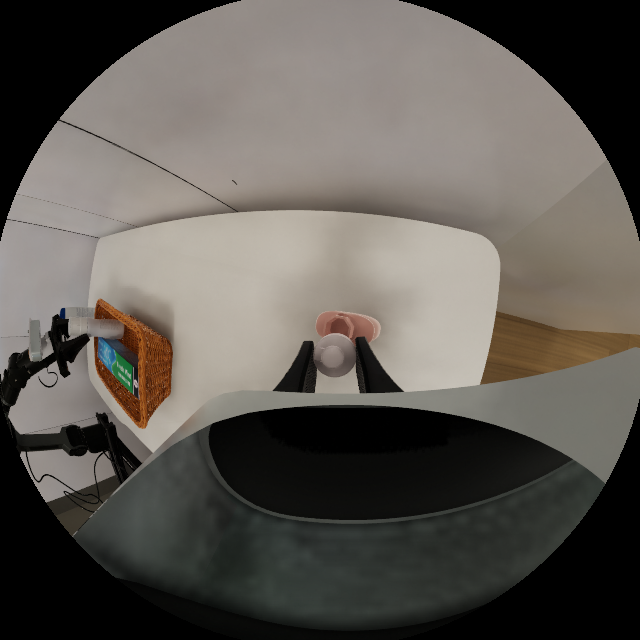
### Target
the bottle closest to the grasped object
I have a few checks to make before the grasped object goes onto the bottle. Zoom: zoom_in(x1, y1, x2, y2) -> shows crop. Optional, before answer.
zoom_in(280, 290, 390, 400)
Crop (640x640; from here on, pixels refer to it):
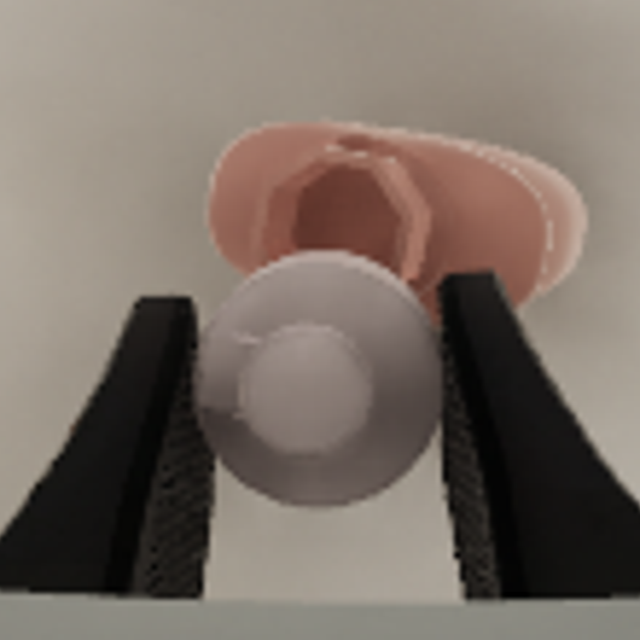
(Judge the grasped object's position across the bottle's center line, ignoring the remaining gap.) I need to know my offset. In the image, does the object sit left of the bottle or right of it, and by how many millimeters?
Right of it, 2.2 mm
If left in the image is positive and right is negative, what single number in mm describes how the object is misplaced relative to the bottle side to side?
-2.2 mm
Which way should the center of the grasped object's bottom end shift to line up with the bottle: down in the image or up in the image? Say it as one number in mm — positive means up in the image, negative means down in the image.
14.3
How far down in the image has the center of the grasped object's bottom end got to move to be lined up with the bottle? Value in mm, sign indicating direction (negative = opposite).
-14.3
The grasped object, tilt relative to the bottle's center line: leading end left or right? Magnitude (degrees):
11.0° left
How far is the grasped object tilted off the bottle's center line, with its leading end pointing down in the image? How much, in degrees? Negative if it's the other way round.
-1.8
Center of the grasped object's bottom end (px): (324, 364)
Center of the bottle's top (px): (330, 229)
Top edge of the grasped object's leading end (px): (324, 249)
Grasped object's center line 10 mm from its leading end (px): (319, 381)
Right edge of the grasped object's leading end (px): (440, 364)
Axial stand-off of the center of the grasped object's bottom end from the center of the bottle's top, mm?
Unclear when looking along the axis: about 0 to 15 mm. A side view would settle it.
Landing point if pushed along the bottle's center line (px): (348, 350)
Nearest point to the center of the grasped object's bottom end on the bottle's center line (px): (305, 234)
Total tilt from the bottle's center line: 11.1°
